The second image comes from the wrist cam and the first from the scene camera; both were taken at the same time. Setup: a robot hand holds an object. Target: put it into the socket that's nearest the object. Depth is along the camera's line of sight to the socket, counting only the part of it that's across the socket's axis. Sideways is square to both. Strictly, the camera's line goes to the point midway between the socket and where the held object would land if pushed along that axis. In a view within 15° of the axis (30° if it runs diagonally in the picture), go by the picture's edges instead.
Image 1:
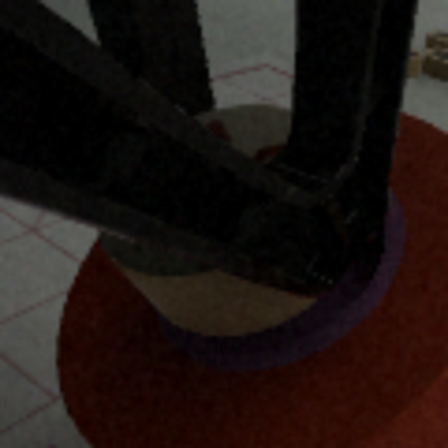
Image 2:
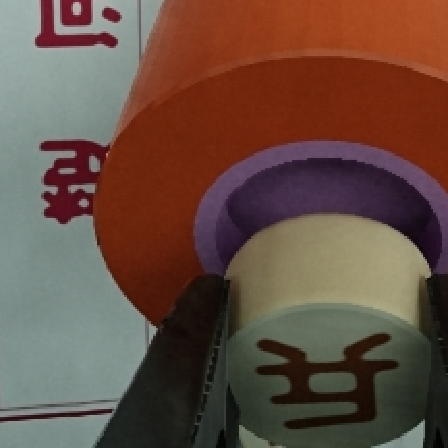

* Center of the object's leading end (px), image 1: (257, 247)
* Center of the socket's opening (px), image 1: (281, 250)
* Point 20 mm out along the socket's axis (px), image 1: (209, 139)
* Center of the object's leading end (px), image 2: (329, 285)
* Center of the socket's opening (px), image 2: (327, 242)
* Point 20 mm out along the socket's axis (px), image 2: (321, 403)
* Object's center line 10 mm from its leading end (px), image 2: (328, 362)
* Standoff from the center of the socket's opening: 4.0 mm
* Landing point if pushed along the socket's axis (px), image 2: (330, 257)
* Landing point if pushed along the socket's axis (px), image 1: (269, 266)
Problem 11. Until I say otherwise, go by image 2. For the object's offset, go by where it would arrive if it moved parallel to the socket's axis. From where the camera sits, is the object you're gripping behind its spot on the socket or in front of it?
Behind
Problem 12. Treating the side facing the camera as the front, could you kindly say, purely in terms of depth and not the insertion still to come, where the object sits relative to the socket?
Behind it
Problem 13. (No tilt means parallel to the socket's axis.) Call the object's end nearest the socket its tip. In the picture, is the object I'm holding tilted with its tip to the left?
Yes
